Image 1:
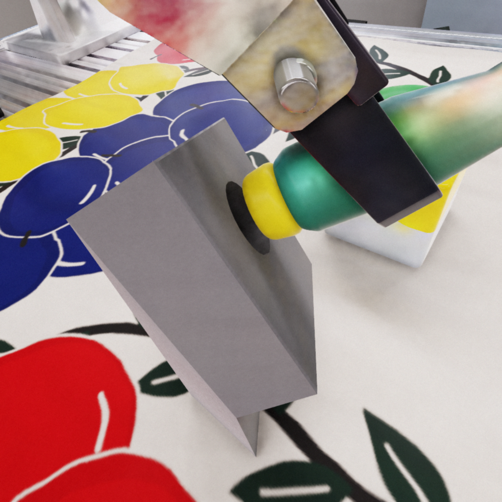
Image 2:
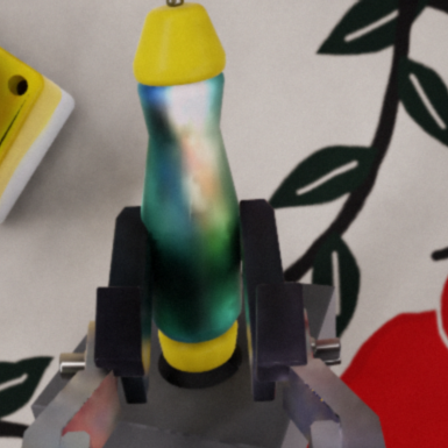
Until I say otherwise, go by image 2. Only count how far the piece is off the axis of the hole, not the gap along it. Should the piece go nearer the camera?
No
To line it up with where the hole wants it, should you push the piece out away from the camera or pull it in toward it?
Push out
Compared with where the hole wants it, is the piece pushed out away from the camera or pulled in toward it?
Pulled in
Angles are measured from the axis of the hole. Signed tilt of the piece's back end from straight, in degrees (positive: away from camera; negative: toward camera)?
+3°
